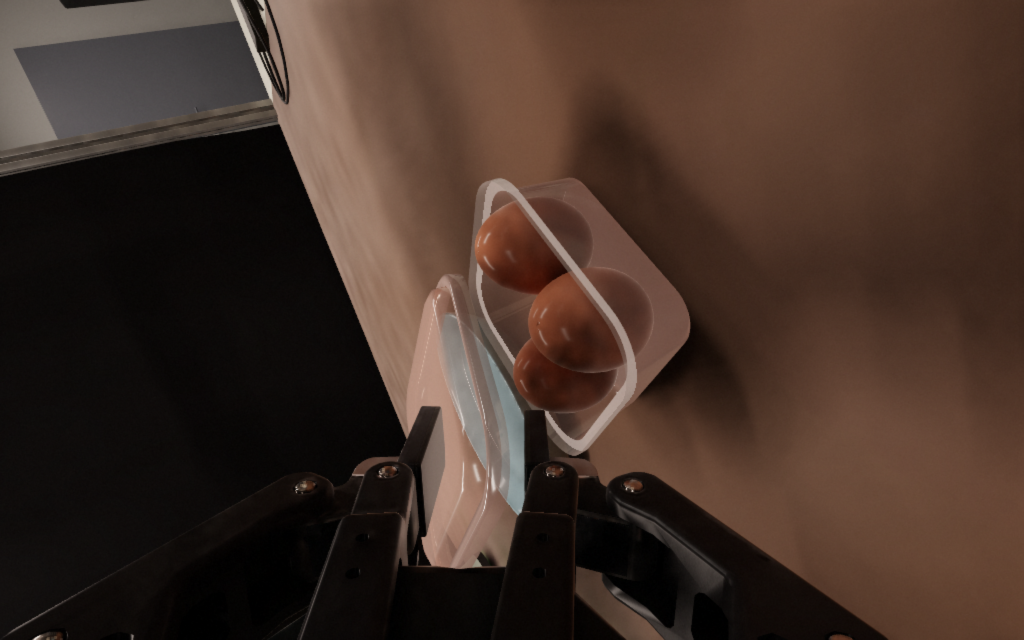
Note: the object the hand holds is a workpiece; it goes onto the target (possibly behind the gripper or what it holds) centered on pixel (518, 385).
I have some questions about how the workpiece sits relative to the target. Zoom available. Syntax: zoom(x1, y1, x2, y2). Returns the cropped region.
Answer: zoom(250, 150, 740, 640)
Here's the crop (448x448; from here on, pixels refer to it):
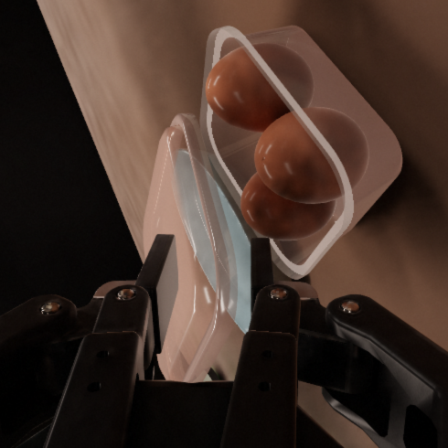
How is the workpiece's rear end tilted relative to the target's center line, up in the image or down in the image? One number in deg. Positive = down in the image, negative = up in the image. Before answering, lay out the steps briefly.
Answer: Leading end at x=188, y=249
10 mm back along its center line: x=166, y=251
If it were straight, that would be at x=168, y=259
The difference has a component of 8.3 px up in the image
At about 2.25 px/mm, that's 8.3 / 2.25 = 3.7 mm
Its rear end leans asin(3.7 / 10) = 22° that way, so its leading end points down in the image
So: -22
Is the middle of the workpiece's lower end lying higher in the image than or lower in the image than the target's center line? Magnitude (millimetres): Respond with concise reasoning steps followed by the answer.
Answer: Leading end at x=188, y=249, target at x=245, y=215
Gap along the axis ≈ 30.6 mm
Pushed straight on, it lands at x=245, y=221
Its miss has a component of 5.4 px down in the image
Scale that way ≈ 2.11 px/mm
Offset = 5.4 / 2.11 = 2.6 mm
So: lower, 2.6 mm
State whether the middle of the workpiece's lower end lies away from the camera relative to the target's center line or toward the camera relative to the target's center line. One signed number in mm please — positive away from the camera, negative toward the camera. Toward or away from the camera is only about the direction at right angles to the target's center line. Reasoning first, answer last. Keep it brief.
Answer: Leading end at x=188, y=249, target at x=245, y=215
Gap along the axis ≈ 30.6 mm
Pushed straight on, it lands at x=245, y=221
Its miss has a component of 2.9 px away from the camera
Scale that way ≈ 0.68 px/mm
Offset = 2.9 / 0.68 = 4.3 mm
So: +4.3
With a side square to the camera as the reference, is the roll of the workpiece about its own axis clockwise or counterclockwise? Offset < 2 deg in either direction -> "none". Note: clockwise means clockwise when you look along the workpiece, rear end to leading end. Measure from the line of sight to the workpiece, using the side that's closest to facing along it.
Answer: counterclockwise
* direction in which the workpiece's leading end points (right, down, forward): [0.93, 0.02, 0.36]
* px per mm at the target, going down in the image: 2.1
